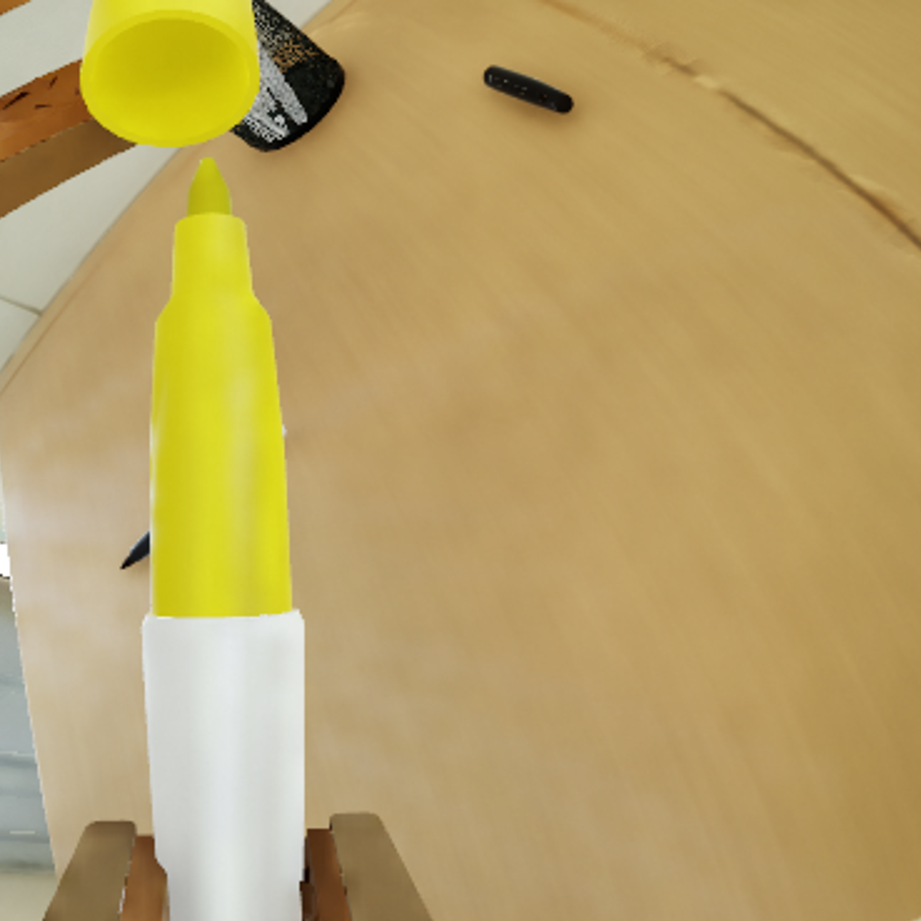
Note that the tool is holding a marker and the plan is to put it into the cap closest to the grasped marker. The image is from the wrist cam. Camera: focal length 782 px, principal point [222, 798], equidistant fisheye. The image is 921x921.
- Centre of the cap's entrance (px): [170, 81]
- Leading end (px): [207, 160]
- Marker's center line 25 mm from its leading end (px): [217, 463]
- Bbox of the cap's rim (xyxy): [91, 18, 248, 139]
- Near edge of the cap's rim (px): [167, 17]
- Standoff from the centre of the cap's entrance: 4 mm
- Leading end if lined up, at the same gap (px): [169, 101]
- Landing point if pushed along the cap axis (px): [206, 138]
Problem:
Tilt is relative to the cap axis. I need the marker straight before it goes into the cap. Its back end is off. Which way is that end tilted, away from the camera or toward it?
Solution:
Away from the camera.
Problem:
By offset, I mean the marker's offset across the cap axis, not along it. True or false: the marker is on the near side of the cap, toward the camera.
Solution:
False
